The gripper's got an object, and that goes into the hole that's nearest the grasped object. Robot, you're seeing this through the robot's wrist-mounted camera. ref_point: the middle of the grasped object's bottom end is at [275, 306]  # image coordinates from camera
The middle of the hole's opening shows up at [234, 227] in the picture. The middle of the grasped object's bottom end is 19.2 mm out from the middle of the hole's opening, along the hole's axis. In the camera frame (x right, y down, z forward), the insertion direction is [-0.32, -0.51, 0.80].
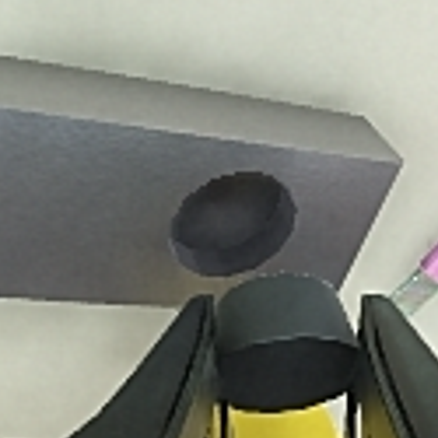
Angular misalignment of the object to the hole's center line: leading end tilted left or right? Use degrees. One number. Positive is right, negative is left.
16

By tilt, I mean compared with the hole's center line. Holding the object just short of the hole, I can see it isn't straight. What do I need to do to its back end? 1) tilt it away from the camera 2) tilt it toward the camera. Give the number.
2

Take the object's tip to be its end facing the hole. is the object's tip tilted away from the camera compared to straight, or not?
no

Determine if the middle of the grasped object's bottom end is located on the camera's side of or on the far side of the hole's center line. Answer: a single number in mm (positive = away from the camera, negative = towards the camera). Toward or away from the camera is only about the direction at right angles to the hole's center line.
-0.3
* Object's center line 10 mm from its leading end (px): [283, 367]
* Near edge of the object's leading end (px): [255, 271]
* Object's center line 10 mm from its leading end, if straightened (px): [301, 356]
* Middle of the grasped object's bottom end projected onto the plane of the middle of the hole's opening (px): [234, 225]
